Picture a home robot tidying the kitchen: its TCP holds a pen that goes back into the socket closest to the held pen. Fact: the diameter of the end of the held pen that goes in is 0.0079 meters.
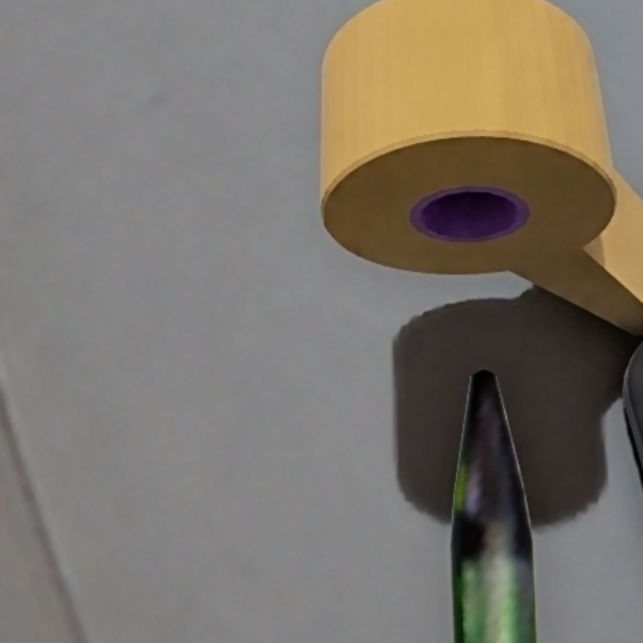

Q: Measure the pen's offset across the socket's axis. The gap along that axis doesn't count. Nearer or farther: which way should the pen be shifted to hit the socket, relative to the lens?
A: Nearer
